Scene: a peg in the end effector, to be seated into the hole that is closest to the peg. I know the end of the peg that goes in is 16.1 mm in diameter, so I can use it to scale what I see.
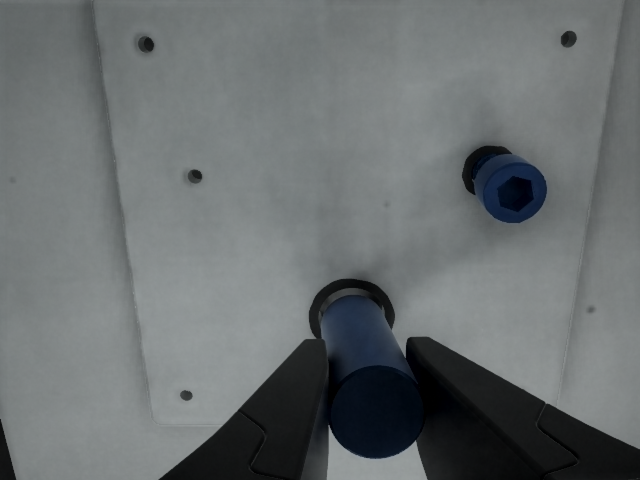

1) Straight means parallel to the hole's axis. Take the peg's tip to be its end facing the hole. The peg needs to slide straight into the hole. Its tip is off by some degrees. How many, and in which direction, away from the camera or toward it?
13 degrees, away from the camera.

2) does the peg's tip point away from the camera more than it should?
yes

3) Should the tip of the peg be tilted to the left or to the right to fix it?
The tip should be tilted to the right.
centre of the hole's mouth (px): (351, 318)
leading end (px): (353, 325)
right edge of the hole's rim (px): (385, 315)
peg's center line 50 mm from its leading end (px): (377, 412)
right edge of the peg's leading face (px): (385, 322)
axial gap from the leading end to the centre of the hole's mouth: 4.0 mm
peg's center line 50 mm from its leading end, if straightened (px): (366, 474)
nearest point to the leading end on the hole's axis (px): (352, 326)
